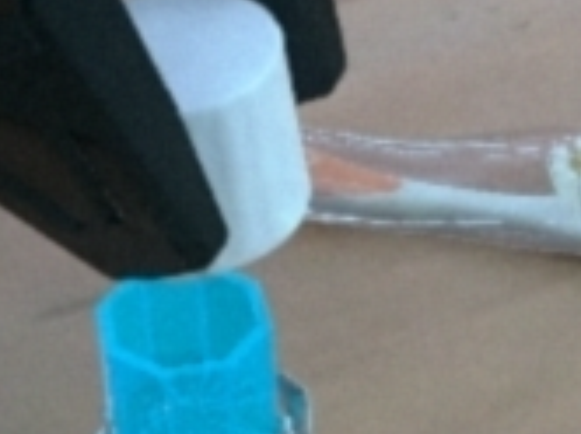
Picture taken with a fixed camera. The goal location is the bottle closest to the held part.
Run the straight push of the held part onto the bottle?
Not yet. Swing the held part's back end 5° right, pivoting on its bottom. Move the held part 0.17 cm left. Then slide it straight on.
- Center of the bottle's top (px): [183, 316]
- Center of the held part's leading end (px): [191, 204]
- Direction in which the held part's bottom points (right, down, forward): [0.19, 0.85, 0.49]
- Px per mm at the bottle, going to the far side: 6.6
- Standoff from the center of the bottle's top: 1.40 cm
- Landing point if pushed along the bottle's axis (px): [200, 315]
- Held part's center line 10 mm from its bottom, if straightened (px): [185, 120]
